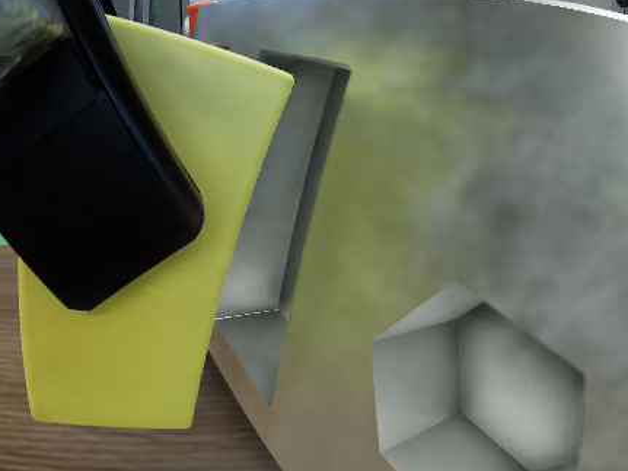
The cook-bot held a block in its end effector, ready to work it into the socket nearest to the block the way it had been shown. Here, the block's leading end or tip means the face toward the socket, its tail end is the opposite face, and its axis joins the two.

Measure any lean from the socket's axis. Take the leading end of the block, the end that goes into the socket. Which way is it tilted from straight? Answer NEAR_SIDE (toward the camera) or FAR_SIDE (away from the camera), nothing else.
NEAR_SIDE
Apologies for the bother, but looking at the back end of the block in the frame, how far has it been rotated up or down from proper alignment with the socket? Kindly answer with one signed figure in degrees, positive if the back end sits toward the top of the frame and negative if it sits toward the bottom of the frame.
+12°
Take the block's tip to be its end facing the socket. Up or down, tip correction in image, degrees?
Up 12°
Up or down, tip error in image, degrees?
Down 12°
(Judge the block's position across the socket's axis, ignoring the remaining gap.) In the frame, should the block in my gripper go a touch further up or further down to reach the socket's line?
up
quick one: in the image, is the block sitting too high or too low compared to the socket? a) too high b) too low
b
